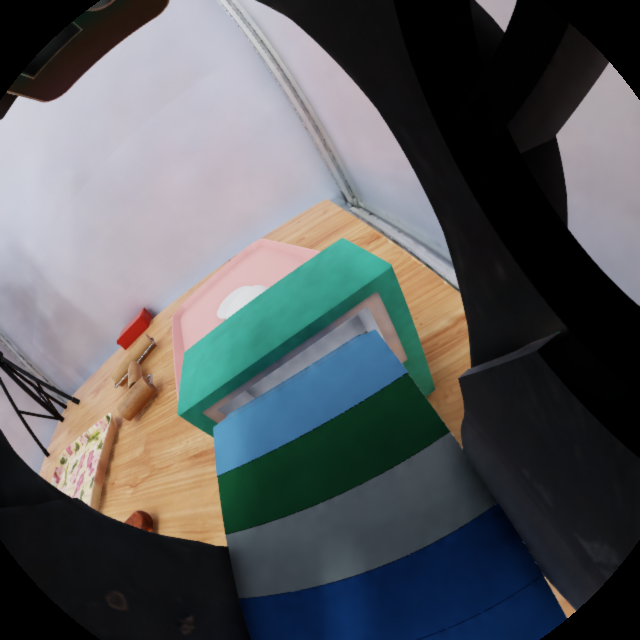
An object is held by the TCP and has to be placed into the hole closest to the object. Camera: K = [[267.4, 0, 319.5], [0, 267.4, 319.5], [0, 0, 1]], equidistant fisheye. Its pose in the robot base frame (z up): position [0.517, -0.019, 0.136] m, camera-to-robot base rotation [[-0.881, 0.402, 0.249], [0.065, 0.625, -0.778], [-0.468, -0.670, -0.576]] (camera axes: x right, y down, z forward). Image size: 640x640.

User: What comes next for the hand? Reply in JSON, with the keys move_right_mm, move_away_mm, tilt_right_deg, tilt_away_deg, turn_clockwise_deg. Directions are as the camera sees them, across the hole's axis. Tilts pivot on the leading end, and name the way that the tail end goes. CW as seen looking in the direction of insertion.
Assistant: {"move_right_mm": 3.1, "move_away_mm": 3.5, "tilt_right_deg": 3, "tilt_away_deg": -4, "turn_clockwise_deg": 0}
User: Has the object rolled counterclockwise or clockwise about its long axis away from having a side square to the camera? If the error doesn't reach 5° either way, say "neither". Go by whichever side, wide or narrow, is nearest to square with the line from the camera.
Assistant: Counterclockwise
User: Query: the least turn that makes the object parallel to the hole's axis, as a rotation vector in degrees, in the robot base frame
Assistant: [3, 1, 4]
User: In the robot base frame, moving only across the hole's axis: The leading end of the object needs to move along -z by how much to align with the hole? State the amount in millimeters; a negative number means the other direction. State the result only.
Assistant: 4.2
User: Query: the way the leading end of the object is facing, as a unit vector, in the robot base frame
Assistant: [0.24, -0.97, 0.05]
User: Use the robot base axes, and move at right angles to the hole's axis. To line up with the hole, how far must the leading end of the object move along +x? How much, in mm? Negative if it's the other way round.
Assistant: -2.0
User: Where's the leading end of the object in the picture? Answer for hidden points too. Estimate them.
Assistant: (307, 395)
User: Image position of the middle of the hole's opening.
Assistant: (312, 387)
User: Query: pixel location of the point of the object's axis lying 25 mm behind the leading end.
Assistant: (329, 454)
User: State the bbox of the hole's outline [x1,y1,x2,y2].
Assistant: [216, 305, 396, 444]
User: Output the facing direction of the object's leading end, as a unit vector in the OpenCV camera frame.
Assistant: [-0.30, -0.54, 0.79]
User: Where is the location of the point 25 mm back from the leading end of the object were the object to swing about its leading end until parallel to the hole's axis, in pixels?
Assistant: (332, 450)
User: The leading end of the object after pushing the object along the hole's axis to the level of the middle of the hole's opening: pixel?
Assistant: (302, 384)
